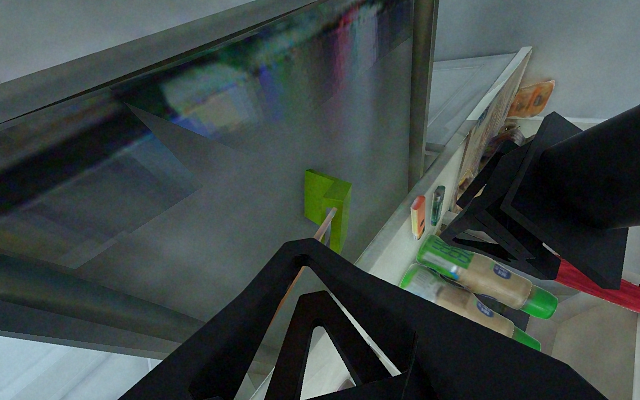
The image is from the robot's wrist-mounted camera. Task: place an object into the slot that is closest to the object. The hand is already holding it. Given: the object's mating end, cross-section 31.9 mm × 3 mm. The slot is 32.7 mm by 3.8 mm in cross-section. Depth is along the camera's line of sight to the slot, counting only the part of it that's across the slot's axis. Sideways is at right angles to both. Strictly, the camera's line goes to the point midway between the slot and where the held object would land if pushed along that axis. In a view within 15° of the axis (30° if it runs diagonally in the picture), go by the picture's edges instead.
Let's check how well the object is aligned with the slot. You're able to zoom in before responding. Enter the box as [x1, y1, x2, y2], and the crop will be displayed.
[230, 180, 370, 320]
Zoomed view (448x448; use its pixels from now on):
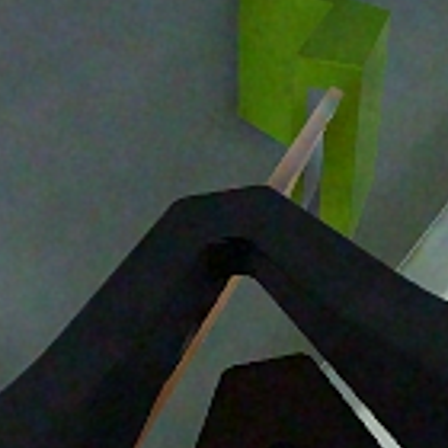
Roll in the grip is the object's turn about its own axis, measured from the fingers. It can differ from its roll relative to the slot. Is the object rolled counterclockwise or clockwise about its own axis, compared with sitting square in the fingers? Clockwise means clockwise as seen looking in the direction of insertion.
Clockwise
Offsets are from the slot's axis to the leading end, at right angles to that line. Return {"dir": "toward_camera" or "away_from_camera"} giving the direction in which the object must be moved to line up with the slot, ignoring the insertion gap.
{"dir": "away_from_camera"}
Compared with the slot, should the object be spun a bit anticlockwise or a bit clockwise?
anticlockwise
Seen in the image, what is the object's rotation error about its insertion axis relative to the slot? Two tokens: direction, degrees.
clockwise 21
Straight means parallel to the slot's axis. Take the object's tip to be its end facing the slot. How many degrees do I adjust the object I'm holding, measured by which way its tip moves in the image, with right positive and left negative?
-2°
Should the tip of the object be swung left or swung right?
It should be swung left.
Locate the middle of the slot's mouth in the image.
(313, 161)
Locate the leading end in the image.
(307, 146)
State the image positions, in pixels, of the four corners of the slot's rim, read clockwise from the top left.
(307, 94), (325, 97), (317, 221), (302, 218)
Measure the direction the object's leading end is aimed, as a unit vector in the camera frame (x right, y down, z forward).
[0.34, -0.39, 0.85]
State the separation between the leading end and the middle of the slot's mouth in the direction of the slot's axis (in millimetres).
2.1 mm
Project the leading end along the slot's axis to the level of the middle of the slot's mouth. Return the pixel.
(310, 140)
